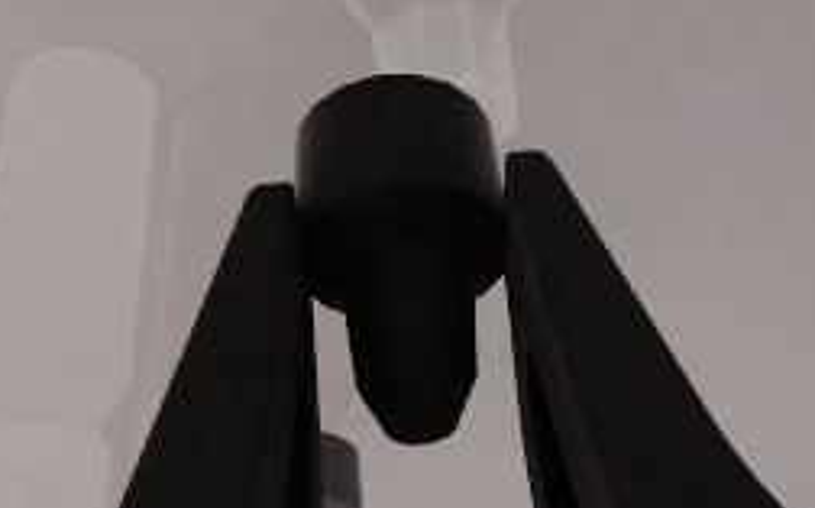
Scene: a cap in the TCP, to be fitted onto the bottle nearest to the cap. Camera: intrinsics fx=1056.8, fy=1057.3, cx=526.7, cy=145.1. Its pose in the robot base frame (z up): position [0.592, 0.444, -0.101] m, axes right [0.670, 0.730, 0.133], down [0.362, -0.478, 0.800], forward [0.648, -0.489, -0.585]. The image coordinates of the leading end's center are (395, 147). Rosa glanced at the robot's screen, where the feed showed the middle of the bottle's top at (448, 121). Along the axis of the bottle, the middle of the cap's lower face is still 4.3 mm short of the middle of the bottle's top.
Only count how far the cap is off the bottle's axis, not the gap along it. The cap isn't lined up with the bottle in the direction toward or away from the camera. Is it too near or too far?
Too near
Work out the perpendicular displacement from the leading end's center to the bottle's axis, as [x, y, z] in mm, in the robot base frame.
[5.3, 2.1, 0.0]
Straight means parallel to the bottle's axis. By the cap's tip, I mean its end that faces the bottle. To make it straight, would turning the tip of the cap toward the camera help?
Yes
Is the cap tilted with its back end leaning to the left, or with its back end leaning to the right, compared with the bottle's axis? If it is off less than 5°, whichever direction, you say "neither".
neither
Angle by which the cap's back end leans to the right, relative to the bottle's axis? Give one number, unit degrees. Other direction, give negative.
0
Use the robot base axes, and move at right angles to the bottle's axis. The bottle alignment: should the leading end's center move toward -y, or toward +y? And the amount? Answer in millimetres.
+y, 2.1 mm
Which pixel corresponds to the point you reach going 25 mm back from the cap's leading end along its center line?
(412, 378)
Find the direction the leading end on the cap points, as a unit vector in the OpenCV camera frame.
[-0.14, -0.70, 0.70]
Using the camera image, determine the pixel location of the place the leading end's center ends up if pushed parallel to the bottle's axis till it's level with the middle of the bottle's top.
(392, 111)
